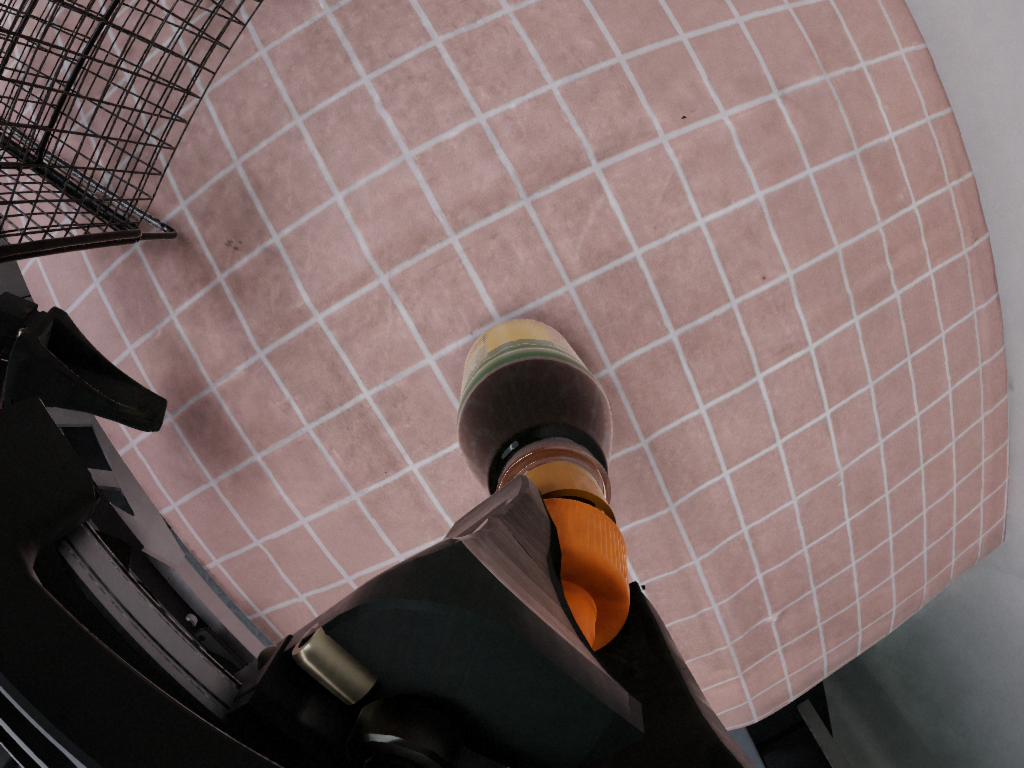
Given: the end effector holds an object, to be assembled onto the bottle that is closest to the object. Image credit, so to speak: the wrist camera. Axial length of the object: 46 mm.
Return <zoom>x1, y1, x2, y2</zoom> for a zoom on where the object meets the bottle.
<zoom>480, 420, 700, 640</zoom>
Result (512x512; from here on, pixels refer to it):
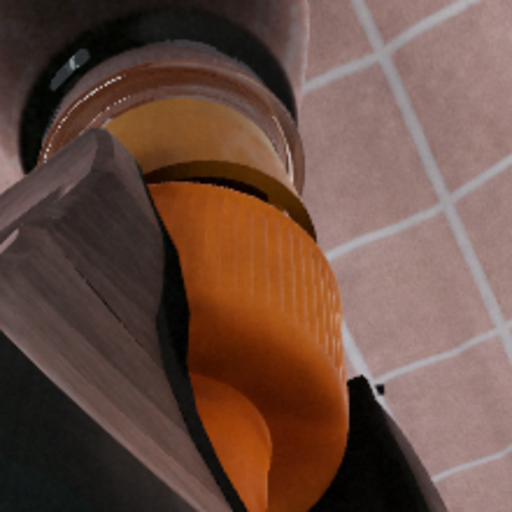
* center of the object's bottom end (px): (182, 318)
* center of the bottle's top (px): (196, 269)
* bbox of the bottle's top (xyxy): [70, 160, 317, 366]
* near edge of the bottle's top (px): (170, 163)
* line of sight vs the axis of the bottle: 34°
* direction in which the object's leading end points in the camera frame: [0.12, -0.26, 0.96]
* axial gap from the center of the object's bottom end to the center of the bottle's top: 5.2 mm
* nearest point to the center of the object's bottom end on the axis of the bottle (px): (203, 298)
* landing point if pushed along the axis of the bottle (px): (175, 289)
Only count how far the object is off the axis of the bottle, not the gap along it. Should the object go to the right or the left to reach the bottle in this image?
The right
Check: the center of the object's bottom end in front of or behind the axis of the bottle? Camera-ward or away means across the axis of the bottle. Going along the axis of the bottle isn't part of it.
behind
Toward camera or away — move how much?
1.8 mm toward the camera.
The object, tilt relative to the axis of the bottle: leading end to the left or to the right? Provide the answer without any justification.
right
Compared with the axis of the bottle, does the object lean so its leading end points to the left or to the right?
right
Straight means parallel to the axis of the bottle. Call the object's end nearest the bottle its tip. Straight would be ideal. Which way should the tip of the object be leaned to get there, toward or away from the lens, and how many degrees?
Toward the lens, 3°
